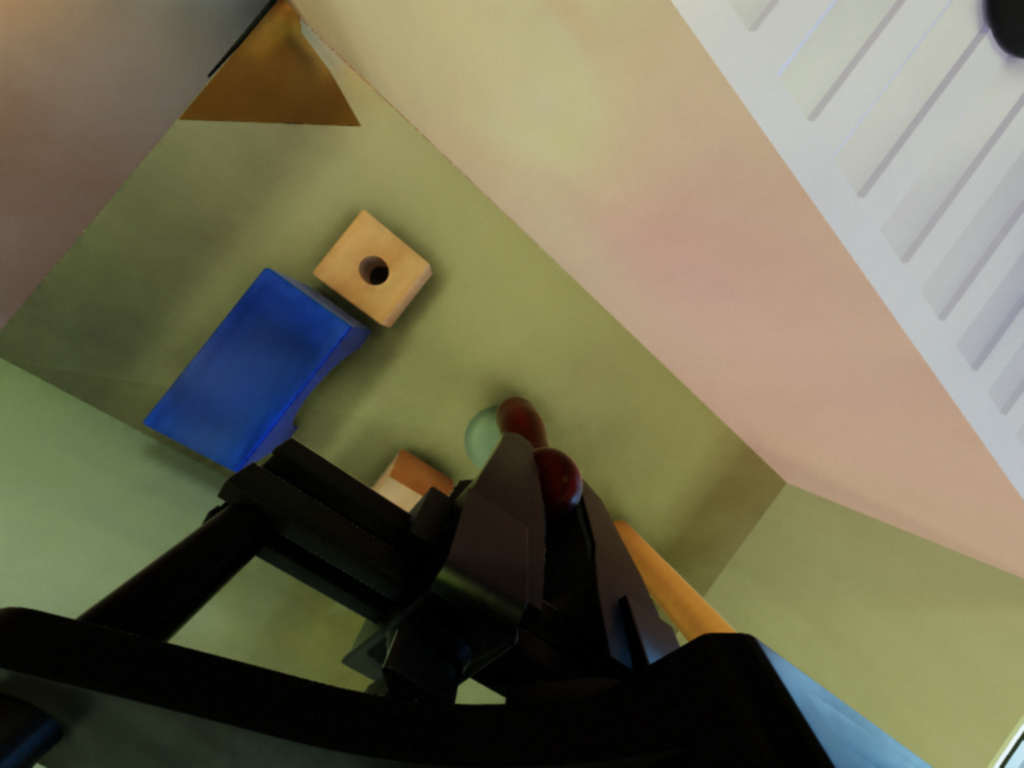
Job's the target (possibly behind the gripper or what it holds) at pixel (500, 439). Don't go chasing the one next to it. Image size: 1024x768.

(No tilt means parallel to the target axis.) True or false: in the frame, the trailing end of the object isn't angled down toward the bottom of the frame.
False

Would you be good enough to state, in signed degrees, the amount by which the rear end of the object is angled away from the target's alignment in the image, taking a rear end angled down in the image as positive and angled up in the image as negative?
+4°

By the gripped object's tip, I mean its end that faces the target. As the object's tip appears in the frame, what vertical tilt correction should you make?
Tip tilted down

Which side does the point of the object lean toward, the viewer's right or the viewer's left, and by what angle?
The viewer's right, 4°

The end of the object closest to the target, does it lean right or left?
It leans right.

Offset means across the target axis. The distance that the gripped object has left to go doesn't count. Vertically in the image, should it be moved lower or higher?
Lower

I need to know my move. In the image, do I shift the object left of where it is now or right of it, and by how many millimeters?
Left of it, 6.4 mm

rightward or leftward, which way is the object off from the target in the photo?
rightward

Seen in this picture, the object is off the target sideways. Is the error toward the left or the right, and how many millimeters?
Toward the right, 6.4 mm
